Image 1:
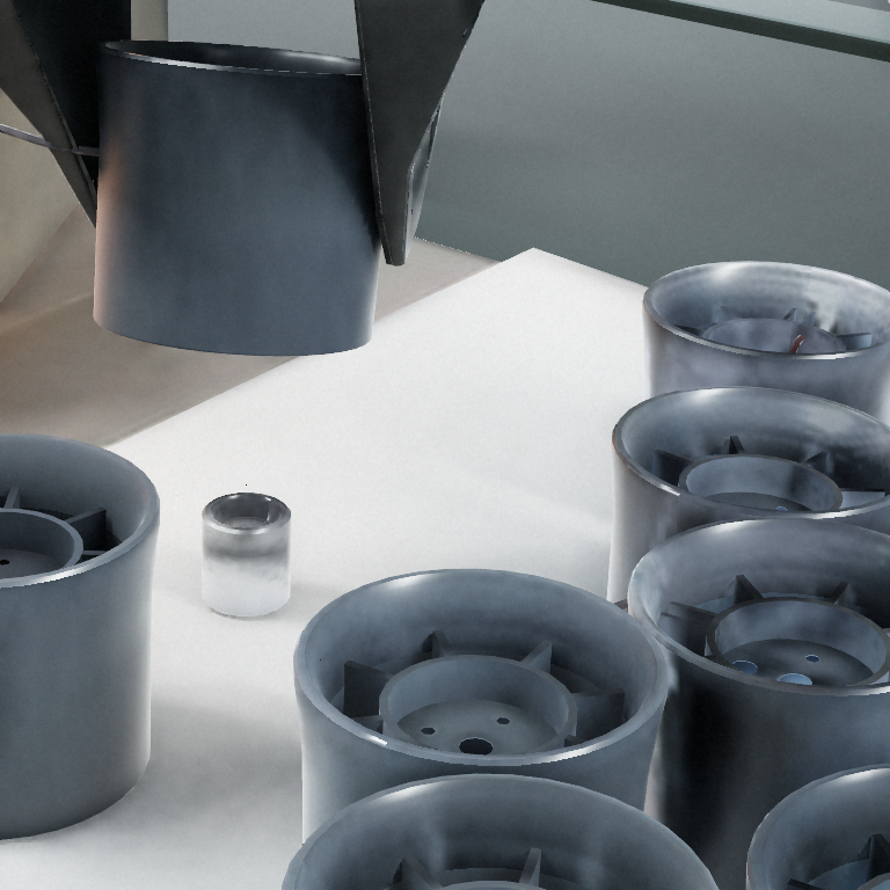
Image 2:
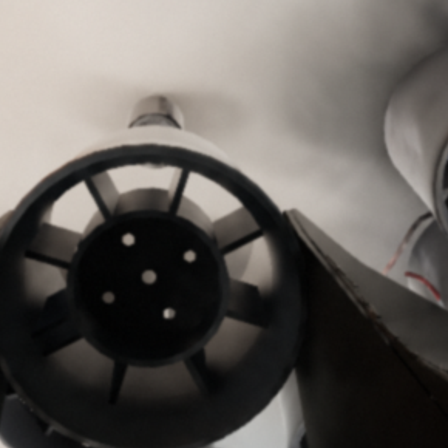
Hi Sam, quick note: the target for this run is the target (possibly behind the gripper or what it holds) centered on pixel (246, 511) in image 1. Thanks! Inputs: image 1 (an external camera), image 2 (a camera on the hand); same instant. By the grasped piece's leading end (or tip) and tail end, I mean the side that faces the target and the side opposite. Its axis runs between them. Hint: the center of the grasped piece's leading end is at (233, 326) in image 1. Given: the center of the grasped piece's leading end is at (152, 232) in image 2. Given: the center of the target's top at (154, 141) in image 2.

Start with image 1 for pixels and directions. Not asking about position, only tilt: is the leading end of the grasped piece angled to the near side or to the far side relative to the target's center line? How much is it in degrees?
11 degrees to the near side
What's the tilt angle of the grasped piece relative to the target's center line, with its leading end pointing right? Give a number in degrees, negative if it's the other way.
-4
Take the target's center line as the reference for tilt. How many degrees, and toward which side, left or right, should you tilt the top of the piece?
4 degrees, left
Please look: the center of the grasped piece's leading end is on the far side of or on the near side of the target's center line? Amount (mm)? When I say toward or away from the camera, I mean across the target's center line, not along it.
7.5 mm to the near side
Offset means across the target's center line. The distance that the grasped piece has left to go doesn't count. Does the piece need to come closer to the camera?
No.
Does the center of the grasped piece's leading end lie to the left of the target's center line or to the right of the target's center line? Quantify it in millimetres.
2.8 mm left
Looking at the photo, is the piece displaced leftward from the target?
Yes
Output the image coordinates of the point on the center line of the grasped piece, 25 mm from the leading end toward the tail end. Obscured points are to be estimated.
(242, 193)
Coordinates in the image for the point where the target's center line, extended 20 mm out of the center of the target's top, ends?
(247, 420)
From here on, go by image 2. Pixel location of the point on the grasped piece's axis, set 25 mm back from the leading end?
(150, 263)
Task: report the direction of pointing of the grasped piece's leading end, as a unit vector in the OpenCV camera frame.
[-0.01, -0.15, 0.99]
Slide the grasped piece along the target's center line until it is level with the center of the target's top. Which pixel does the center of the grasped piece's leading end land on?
(154, 167)
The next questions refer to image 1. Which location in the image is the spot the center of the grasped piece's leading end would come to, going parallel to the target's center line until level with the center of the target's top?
(232, 528)
